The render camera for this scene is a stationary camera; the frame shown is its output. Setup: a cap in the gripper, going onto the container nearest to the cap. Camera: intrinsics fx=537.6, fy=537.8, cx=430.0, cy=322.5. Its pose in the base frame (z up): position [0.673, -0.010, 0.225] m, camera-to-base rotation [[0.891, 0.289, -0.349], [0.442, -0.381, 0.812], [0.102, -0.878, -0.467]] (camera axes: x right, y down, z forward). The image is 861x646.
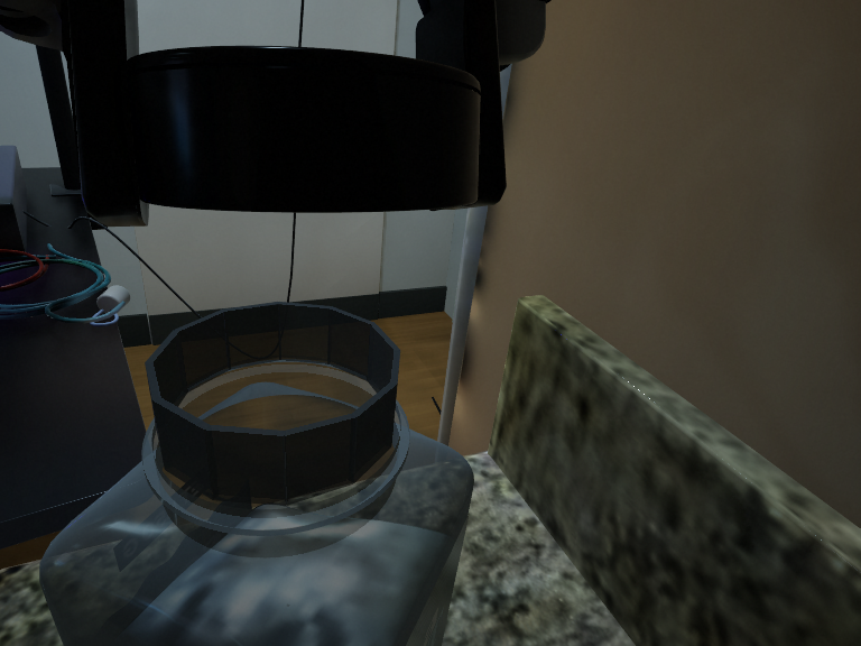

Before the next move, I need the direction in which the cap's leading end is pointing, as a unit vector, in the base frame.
[0.16, -0.14, -0.98]

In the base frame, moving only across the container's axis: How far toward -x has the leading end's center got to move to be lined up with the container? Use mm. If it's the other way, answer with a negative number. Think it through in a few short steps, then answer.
Move to the right ≈ -7.1 mm, along [0.78, 0.63, 0.00]
Move away from the viewer ≈ 1.9 mm, along [-0.63, 0.78, 0.00]
x: -7.1 × 0.78 + 1.9 × -0.63 = -6.7 mm
Final answer: 6.7

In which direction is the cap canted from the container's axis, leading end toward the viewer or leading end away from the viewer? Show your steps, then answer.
Leading end at (318, 198)
10 mm back along its center line: (315, 137)
If it were straight, that would be at (318, 138)
The difference has a component of 2.4 px away from the viewer
At about 1.13 px/mm, that's 2.4 / 1.13 = 2.1 mm
Its tail end leans asin(2.1 / 10) = 12° that way, so its leading end points toward the viewer
Final answer: toward

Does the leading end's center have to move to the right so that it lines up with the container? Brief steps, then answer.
Leading end at (318, 198), container at (281, 356)
Gap along the axis ≈ 33.3 mm
Pushed straight on, it lands at (317, 360)
Its miss has a component of 36.0 px to the right
Scale that way ≈ 5.08 px/mm
Offset = 36.0 / 5.08 = 7.1 mm
Final answer: no

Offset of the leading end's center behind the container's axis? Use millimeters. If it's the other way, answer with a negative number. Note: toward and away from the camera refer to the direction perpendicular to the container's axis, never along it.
-1.9

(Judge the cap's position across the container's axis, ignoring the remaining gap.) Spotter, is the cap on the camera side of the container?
Yes

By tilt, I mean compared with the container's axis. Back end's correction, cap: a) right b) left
a

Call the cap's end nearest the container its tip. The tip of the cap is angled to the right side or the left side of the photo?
It is angled to the right side.

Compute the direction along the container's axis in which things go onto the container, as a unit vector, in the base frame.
[0.00, 0.00, -1.00]

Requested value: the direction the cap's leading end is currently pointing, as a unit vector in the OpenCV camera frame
[-0.02, 0.96, 0.29]
